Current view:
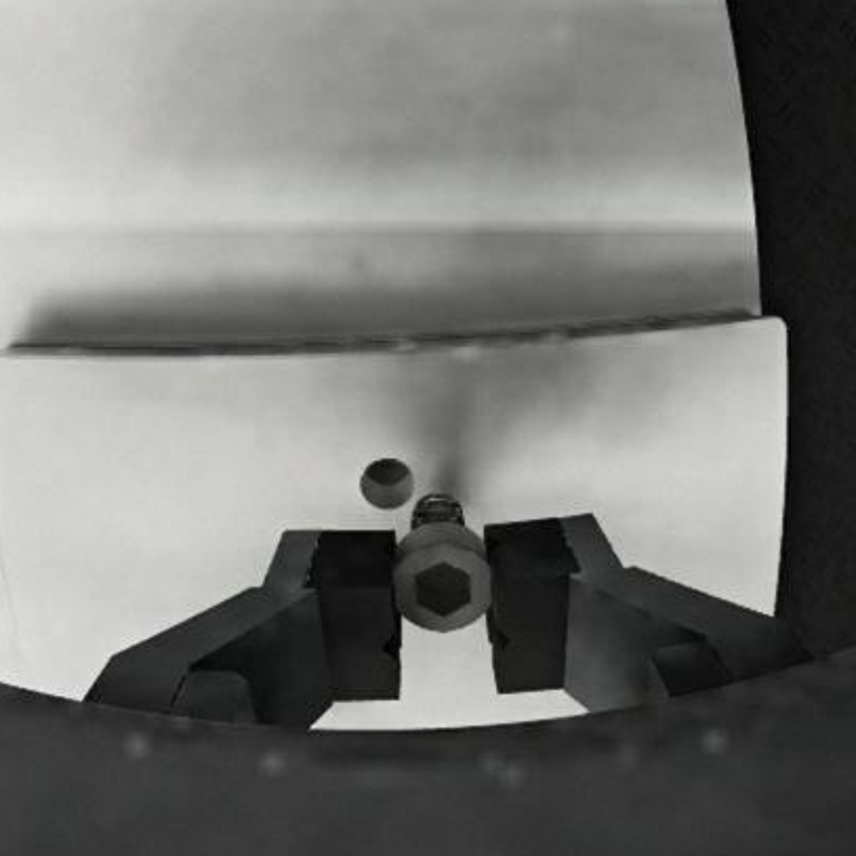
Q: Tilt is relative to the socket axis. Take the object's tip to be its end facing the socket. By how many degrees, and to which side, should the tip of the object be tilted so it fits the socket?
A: 3° to the left

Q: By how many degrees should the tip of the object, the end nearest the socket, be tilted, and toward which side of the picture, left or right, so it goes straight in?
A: 3° to the left

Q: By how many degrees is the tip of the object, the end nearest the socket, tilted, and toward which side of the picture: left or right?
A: 3° to the right

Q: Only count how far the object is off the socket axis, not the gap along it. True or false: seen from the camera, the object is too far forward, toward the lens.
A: False

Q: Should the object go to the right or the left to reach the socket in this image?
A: The left

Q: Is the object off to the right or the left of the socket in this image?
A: The right

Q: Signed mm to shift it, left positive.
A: 7.2 mm
